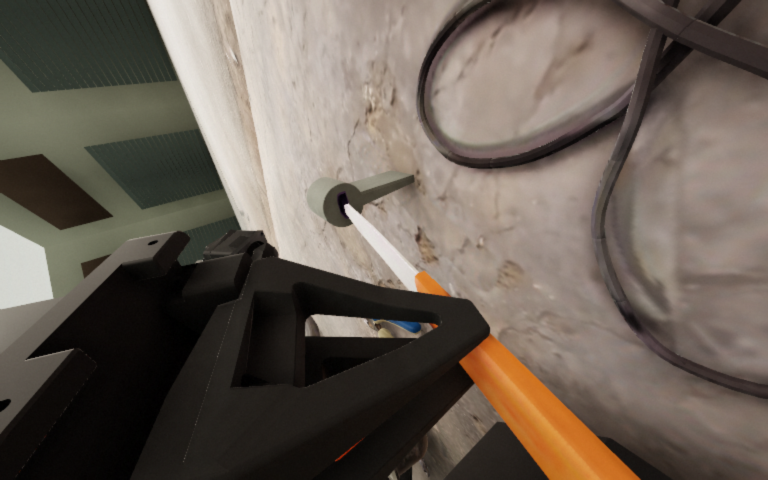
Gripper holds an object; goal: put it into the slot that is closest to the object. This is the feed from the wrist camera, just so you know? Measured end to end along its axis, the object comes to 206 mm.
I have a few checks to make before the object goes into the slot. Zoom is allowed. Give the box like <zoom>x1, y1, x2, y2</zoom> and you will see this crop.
<zoom>300, 170, 400, 270</zoom>
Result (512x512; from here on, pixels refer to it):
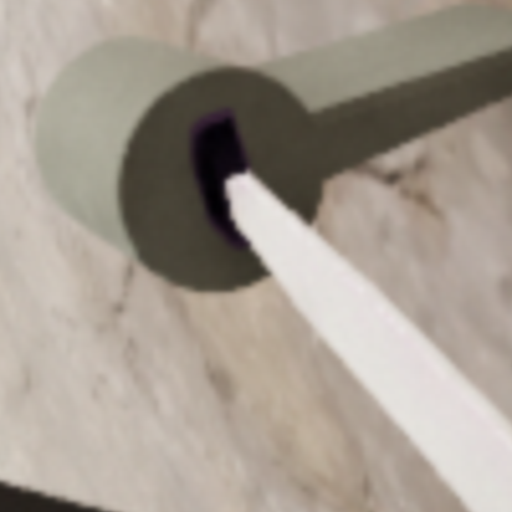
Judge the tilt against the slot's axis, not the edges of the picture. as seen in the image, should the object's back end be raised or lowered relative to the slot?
it should be raised.
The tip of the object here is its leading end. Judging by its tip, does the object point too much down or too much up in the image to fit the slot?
up
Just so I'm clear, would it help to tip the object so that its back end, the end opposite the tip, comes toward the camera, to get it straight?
No
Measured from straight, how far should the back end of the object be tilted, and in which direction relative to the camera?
3°, away from the camera
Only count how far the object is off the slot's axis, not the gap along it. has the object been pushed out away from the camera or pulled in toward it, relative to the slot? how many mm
pulled in toward the camera, 4.7 mm
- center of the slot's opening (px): [226, 183]
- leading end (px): [233, 198]
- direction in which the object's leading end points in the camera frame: [-0.43, -0.45, 0.78]
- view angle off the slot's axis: 29°
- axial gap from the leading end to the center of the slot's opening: 12.6 mm
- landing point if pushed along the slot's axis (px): [197, 181]
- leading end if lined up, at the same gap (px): [264, 201]
